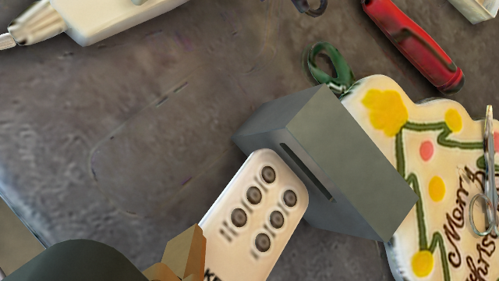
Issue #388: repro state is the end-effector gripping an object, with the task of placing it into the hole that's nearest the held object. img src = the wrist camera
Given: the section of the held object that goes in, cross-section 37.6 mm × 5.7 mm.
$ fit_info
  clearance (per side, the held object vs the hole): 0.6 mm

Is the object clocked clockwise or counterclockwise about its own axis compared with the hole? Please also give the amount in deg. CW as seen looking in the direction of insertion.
0 degrees
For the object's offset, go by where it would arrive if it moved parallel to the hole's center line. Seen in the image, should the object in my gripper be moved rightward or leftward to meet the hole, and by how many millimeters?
Rightward, 8.8 mm
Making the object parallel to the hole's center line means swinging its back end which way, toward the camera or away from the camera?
away
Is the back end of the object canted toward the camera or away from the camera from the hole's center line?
toward
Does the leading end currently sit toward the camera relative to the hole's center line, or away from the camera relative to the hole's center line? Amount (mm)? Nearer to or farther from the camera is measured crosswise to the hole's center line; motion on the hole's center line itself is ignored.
8.9 mm away
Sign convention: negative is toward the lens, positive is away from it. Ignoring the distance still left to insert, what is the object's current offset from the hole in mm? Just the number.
8.9
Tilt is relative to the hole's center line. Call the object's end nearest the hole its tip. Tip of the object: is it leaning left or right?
Left.
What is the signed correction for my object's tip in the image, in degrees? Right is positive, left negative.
6°
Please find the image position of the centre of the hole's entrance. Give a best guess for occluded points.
(308, 173)
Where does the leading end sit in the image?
(287, 168)
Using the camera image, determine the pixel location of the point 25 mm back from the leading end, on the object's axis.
(262, 207)
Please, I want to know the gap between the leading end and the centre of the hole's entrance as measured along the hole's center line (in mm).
1.7
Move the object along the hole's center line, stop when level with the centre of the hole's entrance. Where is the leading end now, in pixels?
(289, 166)
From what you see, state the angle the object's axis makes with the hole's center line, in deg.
17
